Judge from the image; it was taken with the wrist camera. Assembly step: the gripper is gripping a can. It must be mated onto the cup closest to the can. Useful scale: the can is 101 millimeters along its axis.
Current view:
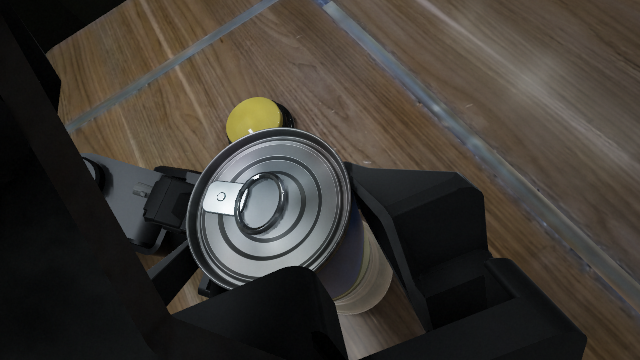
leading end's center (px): (323, 251)
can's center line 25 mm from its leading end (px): (314, 243)
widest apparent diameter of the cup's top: 86 px
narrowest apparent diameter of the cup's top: 81 px
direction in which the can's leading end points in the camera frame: [0.23, 0.41, 0.88]
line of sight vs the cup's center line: 12 degrees

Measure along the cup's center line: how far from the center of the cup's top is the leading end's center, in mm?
Unclear when looking along the axis: probably 3 to 25 mm. A side view would help.
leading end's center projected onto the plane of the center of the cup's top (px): (325, 252)
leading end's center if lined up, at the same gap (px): (326, 254)

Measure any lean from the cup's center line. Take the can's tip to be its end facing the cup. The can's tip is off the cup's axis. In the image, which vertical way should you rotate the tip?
Up

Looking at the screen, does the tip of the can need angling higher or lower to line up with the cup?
Higher

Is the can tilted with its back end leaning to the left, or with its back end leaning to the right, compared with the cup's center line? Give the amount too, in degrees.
1 degree left

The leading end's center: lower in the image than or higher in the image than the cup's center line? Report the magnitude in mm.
2 mm higher

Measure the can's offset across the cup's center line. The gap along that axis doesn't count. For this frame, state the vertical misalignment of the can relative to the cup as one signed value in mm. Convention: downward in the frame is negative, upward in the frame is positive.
+2 mm
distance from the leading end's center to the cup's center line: 3 mm
